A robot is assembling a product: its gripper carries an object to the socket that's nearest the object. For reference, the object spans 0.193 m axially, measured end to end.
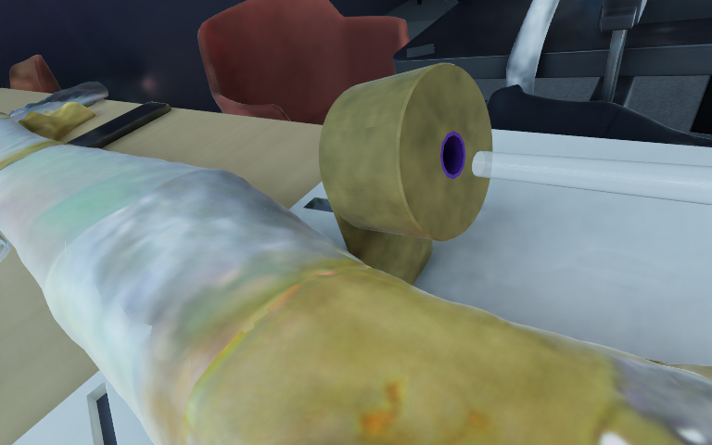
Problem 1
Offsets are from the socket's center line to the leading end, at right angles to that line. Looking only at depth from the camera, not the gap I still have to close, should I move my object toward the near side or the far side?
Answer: Toward the near side.
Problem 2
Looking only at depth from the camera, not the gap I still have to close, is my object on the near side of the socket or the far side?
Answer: It's on the far side.
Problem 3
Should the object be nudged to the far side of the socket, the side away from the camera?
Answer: No
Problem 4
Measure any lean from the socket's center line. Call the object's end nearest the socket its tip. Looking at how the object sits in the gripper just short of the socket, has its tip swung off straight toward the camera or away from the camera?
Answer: Its tip has swung 2° away from the camera.
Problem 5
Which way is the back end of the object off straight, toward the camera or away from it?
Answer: Toward the camera, by 2°.
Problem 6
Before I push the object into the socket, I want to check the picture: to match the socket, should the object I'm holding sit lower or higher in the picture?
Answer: higher
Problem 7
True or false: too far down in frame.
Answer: True
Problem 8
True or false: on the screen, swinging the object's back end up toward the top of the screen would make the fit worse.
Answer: False
